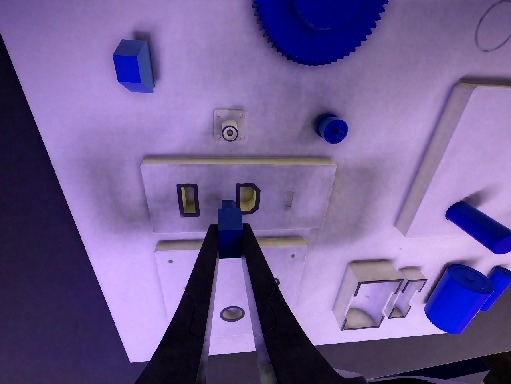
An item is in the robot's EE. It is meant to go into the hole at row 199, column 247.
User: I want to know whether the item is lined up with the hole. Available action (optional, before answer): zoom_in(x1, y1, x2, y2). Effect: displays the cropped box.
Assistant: zoom_in(170, 160, 280, 270)
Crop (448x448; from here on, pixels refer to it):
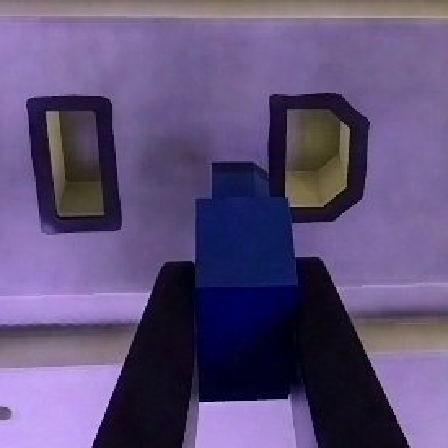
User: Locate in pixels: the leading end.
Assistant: (238, 206)
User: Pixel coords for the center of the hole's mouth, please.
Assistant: (317, 161)
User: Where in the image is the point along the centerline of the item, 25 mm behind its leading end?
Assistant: (244, 336)
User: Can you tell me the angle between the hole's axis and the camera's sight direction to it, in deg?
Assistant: 32°
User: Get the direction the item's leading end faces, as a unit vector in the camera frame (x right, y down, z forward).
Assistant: [-0.12, -0.59, 0.80]
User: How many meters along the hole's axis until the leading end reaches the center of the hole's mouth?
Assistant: 0.0117 m
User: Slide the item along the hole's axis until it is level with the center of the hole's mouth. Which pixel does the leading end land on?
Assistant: (237, 164)
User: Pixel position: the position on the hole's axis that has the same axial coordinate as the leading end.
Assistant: (324, 202)
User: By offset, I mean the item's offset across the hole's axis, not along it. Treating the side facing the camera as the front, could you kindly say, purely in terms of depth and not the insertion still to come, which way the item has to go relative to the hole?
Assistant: Toward the back
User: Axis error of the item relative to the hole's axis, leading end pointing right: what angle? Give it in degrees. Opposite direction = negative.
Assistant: 0
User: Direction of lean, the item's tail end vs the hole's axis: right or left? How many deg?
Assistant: 0°
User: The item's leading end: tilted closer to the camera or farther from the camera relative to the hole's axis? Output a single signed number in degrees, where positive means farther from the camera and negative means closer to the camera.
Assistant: -6
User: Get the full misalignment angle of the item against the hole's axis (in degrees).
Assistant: 6°
